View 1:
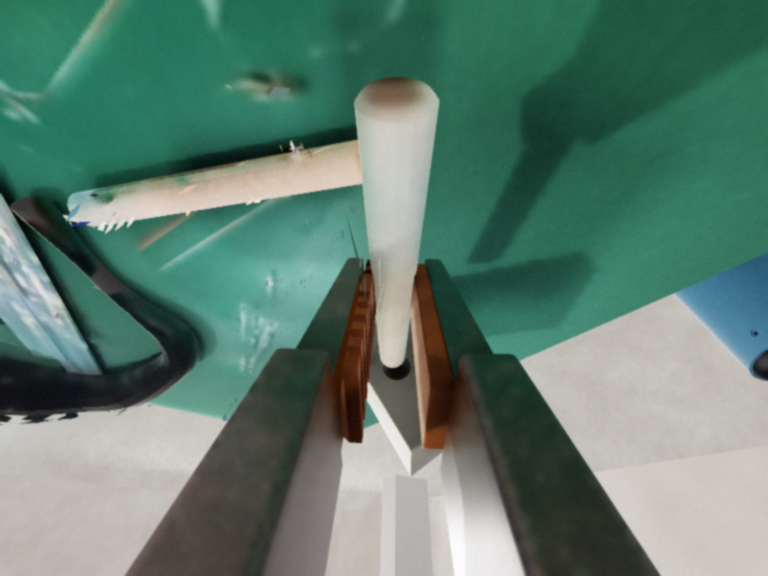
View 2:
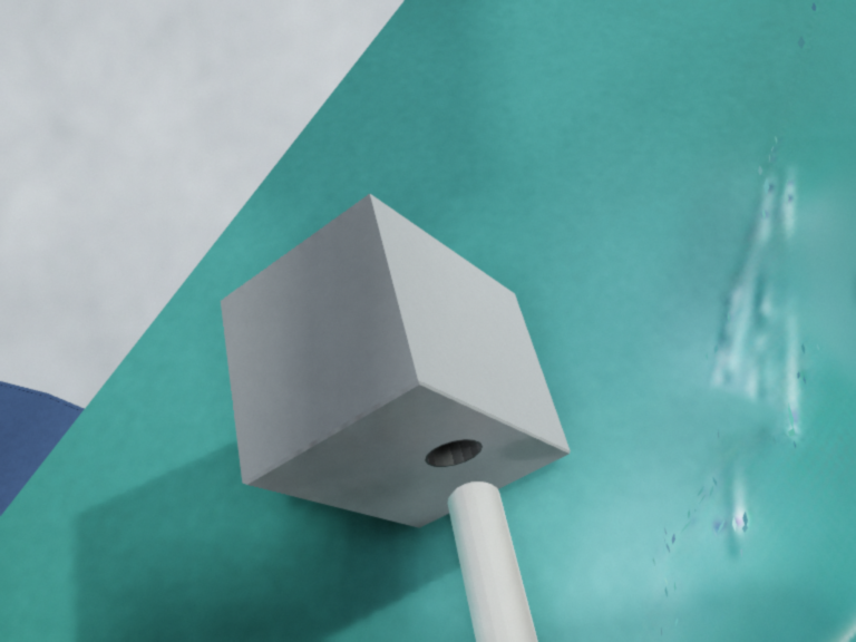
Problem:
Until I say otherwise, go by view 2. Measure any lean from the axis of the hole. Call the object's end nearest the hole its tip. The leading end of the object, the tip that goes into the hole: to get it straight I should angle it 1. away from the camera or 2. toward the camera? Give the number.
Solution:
2
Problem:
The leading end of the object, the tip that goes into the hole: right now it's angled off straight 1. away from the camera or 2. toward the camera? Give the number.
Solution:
1
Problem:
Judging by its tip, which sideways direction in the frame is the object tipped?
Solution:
Right
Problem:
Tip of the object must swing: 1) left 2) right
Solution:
1
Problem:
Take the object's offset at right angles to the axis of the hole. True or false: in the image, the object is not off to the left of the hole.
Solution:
True
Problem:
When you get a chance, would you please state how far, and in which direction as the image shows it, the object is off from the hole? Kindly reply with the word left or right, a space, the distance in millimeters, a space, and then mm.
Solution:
right 1.5 mm
